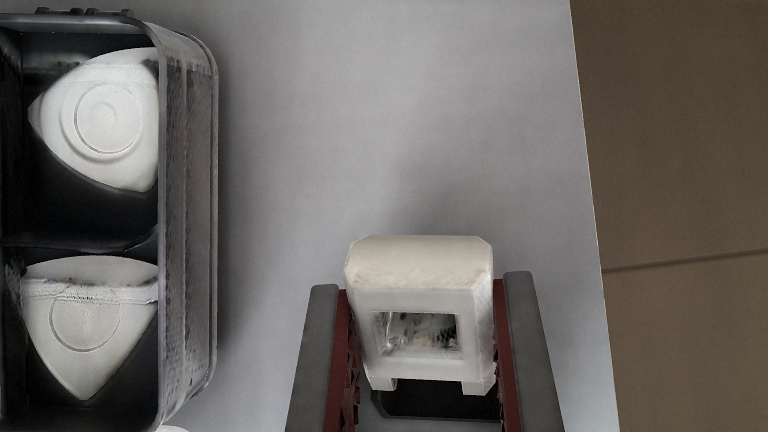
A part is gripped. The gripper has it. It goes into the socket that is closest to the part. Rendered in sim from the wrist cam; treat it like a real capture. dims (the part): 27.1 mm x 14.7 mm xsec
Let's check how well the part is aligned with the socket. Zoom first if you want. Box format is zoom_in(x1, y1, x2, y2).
zoom_in(250, 102, 580, 432)
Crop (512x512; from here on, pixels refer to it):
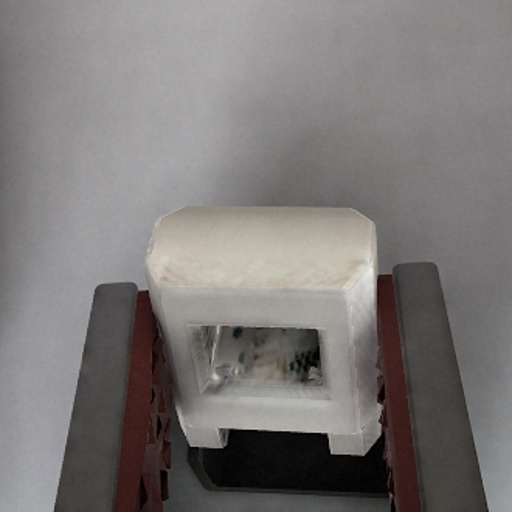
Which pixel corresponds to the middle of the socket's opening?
(302, 444)
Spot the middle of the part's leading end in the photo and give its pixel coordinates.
(282, 423)
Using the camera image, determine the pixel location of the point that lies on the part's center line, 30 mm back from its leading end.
(259, 263)
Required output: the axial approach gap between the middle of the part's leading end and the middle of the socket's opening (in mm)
4.3 mm
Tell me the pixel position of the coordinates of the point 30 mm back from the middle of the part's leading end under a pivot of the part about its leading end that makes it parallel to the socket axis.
(288, 249)
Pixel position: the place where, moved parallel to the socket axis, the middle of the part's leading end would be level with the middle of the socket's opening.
(281, 445)
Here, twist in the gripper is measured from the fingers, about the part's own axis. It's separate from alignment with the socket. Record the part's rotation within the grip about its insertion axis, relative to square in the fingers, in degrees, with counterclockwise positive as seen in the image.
-7.5°
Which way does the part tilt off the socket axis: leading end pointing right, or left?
right
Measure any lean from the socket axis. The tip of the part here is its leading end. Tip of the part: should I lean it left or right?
Left.
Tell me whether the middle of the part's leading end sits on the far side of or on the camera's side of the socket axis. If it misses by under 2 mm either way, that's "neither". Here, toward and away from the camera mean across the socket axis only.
neither
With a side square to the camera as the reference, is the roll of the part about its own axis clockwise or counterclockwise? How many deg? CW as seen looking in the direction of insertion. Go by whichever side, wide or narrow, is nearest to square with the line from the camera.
clockwise, 12.9°
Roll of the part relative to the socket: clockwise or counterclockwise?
clockwise
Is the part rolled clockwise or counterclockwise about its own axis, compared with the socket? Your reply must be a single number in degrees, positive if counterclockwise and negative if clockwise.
-5.9
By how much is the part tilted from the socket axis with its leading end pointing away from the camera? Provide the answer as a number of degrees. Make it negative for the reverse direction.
+4.8
